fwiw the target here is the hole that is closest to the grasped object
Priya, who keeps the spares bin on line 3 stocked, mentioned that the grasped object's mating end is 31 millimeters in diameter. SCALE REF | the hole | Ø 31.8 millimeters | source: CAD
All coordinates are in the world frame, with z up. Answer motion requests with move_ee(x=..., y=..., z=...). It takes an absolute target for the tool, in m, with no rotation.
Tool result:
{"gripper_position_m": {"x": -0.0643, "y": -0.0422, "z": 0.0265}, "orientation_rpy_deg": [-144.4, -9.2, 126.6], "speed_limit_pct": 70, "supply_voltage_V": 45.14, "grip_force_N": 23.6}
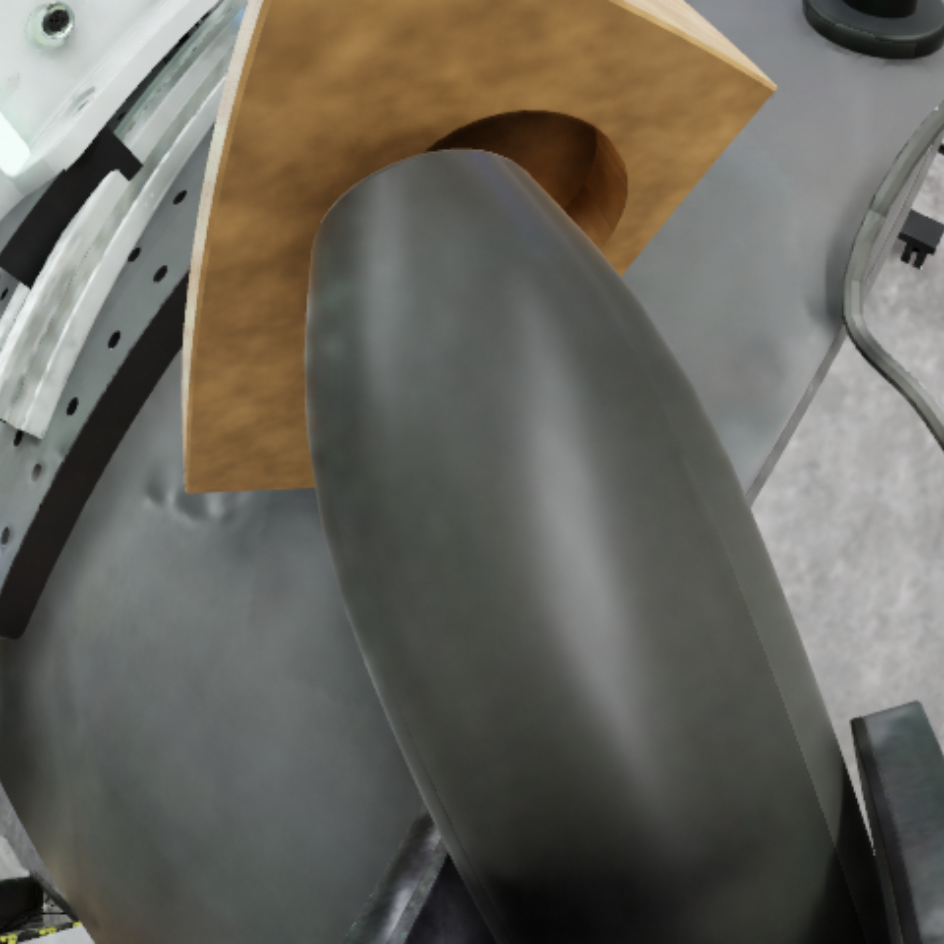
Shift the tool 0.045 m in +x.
move_ee(x=-0.0193, y=-0.0422, z=0.0265)
